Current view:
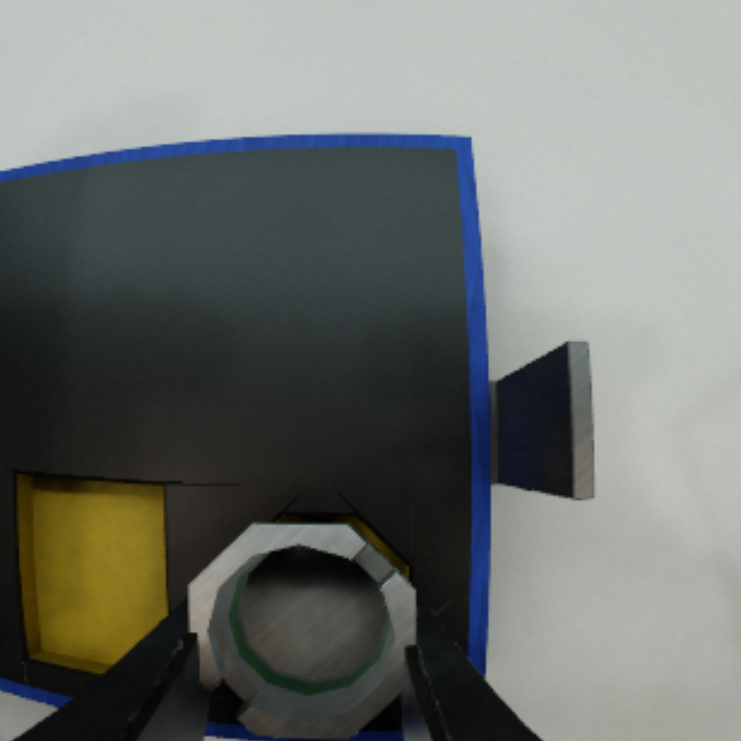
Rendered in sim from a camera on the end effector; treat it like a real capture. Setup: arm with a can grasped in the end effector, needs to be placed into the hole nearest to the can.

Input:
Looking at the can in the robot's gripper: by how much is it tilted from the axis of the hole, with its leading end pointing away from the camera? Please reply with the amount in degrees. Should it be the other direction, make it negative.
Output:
7
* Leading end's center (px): (313, 609)
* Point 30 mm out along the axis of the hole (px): (306, 645)
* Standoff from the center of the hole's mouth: 0.006 m
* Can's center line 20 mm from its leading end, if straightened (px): (305, 637)
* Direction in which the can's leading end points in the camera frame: [0.00, 0.27, 0.96]
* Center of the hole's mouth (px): (318, 603)
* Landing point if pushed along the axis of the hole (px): (316, 602)
